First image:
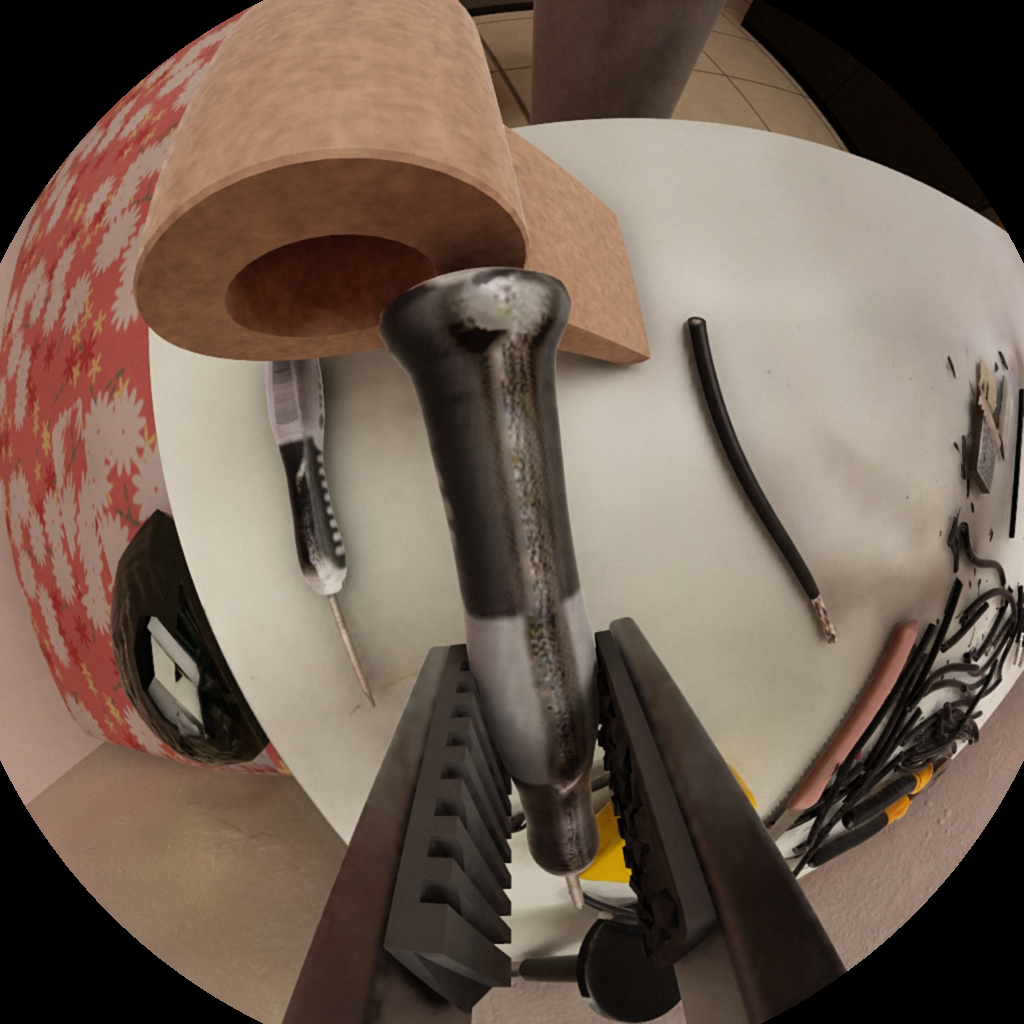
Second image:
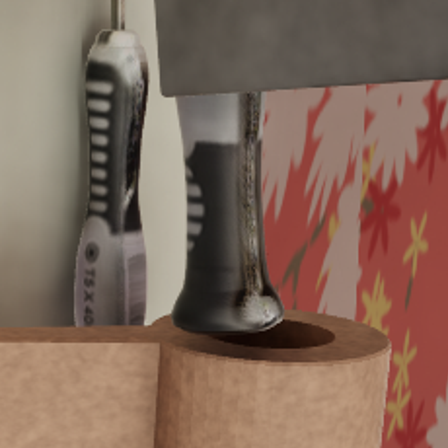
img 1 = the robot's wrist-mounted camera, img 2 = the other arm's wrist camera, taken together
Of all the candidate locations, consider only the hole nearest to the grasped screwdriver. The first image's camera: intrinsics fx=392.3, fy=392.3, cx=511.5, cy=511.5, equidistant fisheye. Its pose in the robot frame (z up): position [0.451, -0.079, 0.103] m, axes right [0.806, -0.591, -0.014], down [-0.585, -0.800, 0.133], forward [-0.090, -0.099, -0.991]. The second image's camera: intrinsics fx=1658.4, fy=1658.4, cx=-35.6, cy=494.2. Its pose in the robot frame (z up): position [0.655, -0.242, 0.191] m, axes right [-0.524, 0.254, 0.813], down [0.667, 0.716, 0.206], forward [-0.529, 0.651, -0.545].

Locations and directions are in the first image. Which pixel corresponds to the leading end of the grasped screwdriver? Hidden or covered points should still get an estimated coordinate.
[471, 294]
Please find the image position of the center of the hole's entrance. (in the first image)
[331, 296]
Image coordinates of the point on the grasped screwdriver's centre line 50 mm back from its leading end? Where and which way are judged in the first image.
[541, 703]
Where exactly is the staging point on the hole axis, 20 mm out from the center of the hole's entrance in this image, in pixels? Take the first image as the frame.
[348, 472]
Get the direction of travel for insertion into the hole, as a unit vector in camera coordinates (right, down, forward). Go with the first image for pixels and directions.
[-0.14, -0.98, -0.13]
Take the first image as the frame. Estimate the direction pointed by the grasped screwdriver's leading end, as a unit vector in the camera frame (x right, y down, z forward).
[-0.16, -0.96, -0.24]
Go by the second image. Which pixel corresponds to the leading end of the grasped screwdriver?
[227, 327]
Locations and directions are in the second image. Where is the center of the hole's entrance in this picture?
[268, 332]
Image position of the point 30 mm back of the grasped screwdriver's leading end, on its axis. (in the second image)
[221, 154]
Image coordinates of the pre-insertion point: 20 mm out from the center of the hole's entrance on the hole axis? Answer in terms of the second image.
[277, 223]
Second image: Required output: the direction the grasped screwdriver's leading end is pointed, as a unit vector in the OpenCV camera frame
[0.08, 0.96, 0.28]
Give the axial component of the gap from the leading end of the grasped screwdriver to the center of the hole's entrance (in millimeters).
3.6 mm
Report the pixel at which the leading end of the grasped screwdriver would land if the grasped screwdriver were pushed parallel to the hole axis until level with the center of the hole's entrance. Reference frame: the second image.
[226, 347]
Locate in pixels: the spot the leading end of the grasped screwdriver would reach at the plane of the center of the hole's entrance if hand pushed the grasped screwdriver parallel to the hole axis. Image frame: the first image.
[467, 266]
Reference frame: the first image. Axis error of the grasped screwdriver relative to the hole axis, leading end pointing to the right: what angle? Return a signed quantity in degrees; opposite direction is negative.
-3
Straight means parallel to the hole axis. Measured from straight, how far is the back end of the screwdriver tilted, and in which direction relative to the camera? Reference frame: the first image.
6°, away from the camera
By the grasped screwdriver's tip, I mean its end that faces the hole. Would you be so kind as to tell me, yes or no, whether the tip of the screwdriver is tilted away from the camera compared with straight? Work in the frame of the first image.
No
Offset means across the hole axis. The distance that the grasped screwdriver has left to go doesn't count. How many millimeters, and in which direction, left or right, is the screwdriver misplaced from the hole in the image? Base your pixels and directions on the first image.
14.9 mm, right
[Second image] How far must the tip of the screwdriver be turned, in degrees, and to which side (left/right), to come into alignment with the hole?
6 degrees, left
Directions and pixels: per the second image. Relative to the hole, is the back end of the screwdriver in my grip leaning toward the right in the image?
No
